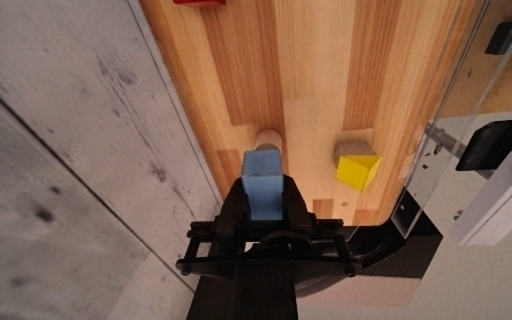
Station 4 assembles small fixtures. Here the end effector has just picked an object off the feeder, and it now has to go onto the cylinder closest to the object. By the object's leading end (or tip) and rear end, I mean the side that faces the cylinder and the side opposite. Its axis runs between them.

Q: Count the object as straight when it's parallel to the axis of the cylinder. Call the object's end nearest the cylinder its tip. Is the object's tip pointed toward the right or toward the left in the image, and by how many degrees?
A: Toward the left, 5°
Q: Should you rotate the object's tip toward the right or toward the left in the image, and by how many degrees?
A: Toward the right, 5°
